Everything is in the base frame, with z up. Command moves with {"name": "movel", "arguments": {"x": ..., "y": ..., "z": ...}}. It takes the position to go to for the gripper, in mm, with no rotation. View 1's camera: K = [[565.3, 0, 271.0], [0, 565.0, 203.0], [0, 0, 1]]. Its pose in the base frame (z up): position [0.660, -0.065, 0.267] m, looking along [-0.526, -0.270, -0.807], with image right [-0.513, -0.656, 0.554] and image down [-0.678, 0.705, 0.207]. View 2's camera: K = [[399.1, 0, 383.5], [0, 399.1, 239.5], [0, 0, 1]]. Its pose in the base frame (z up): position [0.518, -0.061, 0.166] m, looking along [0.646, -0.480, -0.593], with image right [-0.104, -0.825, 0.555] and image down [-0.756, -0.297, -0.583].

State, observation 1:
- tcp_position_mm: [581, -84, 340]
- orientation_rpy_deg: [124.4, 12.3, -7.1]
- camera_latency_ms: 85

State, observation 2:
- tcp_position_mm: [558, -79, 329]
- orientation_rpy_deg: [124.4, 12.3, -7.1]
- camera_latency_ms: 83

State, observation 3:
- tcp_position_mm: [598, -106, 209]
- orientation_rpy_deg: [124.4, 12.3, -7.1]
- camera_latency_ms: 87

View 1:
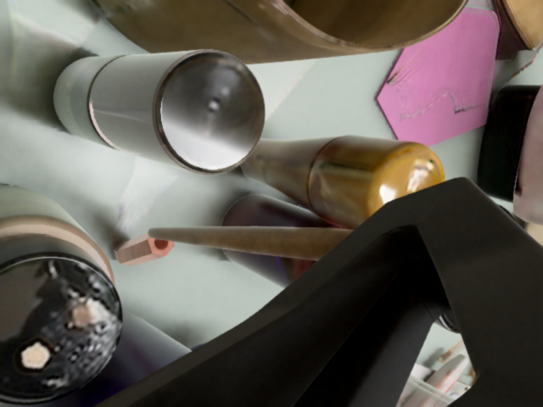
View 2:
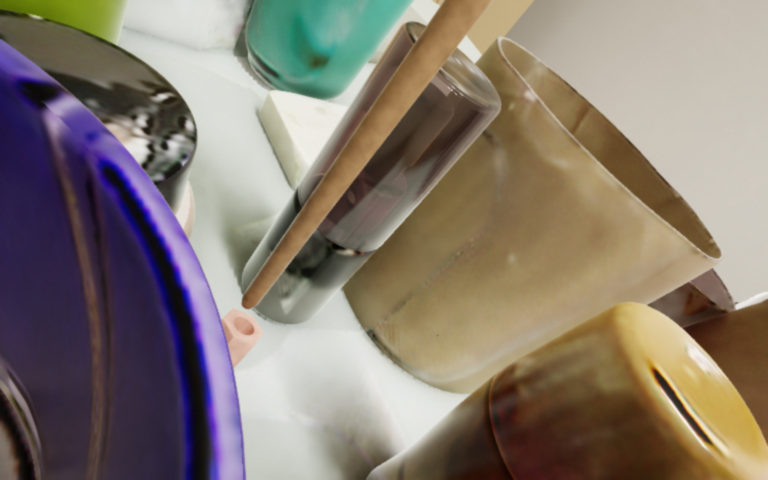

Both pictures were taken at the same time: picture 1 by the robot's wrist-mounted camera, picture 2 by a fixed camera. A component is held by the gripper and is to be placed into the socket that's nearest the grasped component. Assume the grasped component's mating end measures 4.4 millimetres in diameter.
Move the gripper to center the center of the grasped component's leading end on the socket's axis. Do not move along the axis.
{"name": "movel", "arguments": {"x": 593, "y": -106, "z": 211}}
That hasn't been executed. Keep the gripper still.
{"name": "movel", "arguments": {"x": 598, "y": -106, "z": 209}}
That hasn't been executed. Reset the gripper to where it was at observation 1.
{"name": "movel", "arguments": {"x": 581, "y": -84, "z": 340}}
